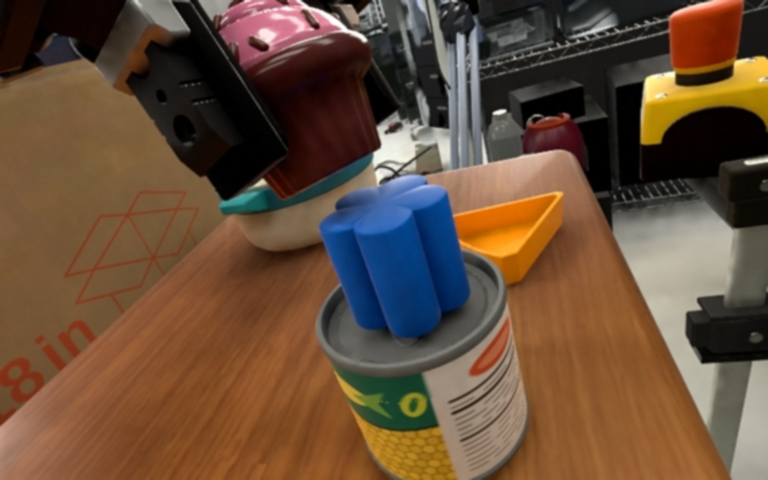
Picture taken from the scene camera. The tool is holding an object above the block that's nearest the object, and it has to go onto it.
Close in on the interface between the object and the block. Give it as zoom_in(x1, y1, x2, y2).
zoom_in(130, 0, 570, 440)
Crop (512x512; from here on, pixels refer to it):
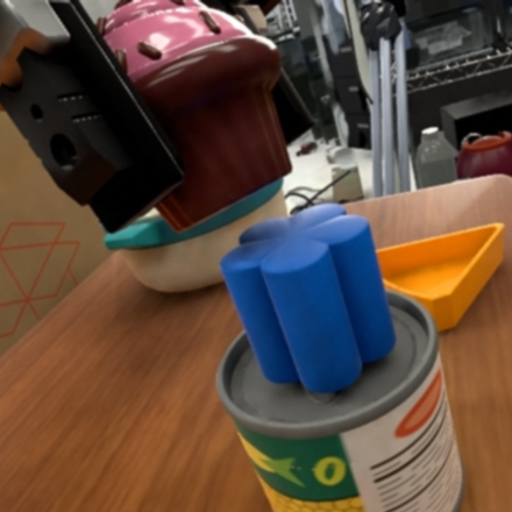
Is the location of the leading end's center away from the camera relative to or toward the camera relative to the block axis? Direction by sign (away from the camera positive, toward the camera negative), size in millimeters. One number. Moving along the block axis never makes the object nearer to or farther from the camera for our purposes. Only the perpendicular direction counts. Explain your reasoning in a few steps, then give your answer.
Leading end at (235, 202), block at (292, 235)
Gap along the axis ≈ 11.0 mm
Pushed straight on, it lands at (250, 241)
Its miss has a component of 7.3 px away from the camera
Scale that way ≈ 1.42 px/mm
Offset = 7.3 / 1.42 = 5.1 mm
Final answer: +5.1
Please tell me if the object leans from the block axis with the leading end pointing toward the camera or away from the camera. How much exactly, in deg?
16 degrees toward
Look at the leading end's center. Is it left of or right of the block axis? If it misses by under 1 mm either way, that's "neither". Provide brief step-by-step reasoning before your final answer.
Leading end at (235, 202), block at (292, 235)
Gap along the axis ≈ 11.0 mm
Pushed straight on, it lands at (250, 241)
Its miss has a component of 42.0 px left
Scale that way ≈ 3.94 px/mm
Offset = 42.0 / 3.94 = 10.7 mm
Final answer: Left
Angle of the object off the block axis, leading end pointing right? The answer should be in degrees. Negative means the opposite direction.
+9
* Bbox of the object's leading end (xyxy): [176, 171, 294, 234]
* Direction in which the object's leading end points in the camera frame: [0.47, 0.87, 0.17]
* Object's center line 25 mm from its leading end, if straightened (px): (199, 101)
